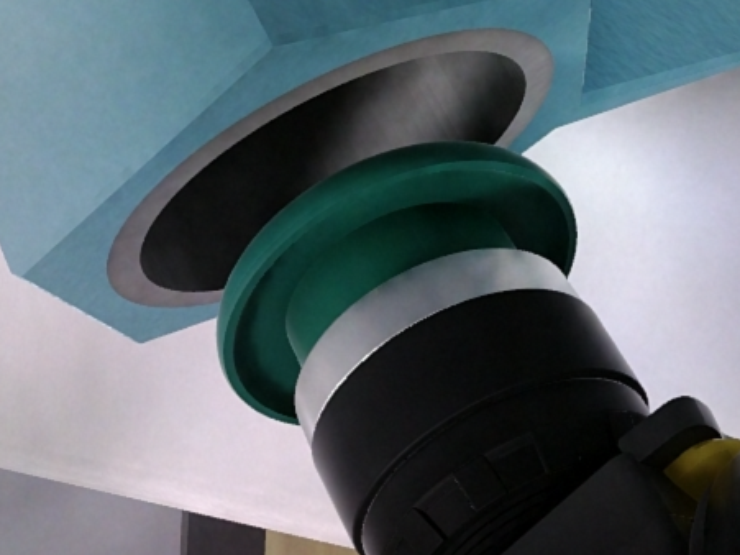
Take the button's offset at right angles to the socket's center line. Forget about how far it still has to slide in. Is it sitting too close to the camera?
No
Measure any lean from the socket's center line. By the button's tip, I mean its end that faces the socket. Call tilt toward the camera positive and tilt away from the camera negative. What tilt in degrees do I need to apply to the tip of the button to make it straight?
+21°
